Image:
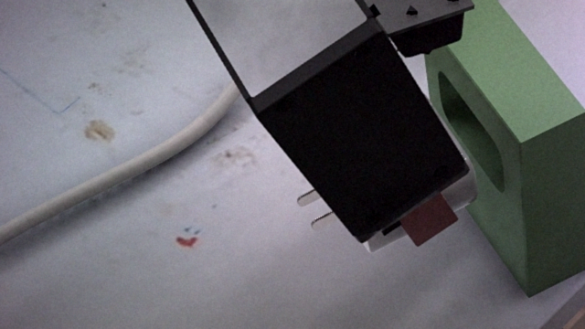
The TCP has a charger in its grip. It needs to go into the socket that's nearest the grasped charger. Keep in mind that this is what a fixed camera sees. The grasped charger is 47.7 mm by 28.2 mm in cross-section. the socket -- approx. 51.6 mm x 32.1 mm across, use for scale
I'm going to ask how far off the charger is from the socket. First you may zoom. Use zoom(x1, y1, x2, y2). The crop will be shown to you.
zoom(280, 0, 560, 280)
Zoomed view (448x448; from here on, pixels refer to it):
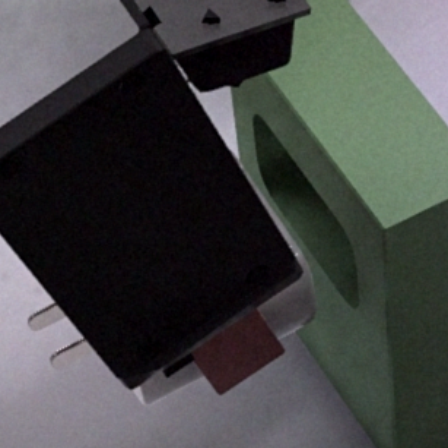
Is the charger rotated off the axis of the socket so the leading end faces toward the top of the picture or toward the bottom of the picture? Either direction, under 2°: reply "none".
none
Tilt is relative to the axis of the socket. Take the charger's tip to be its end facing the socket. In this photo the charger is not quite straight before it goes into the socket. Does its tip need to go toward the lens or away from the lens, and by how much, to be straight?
Away from the lens, 3°
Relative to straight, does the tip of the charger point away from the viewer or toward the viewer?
toward
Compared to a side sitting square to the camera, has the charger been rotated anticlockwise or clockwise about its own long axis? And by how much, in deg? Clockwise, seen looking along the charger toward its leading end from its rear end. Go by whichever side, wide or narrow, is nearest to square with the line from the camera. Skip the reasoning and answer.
anticlockwise, 32°
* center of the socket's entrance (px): [305, 211]
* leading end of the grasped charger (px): [272, 228]
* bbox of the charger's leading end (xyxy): [221, 130, 323, 326]
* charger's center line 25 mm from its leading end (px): [182, 273]
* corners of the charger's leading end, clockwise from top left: [221, 130], [314, 266], [323, 326], [233, 193]
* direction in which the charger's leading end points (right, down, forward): [0.89, -0.45, 0.10]
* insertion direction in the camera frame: [0.89, -0.42, 0.15]
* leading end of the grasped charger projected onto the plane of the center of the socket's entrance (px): [305, 212]
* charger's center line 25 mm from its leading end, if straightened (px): [182, 271]
